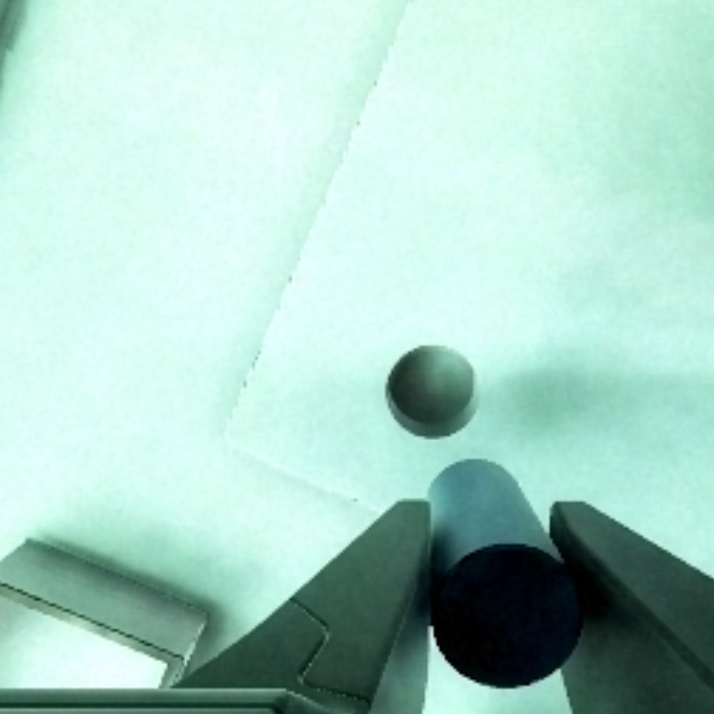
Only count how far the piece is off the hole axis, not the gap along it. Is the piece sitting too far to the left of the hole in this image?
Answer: No
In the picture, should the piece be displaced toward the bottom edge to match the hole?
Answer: No
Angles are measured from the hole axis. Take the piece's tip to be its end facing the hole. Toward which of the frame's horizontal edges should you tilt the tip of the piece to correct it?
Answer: Toward the top edge
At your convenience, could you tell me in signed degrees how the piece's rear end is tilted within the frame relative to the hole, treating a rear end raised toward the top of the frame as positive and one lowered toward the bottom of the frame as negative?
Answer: +3°
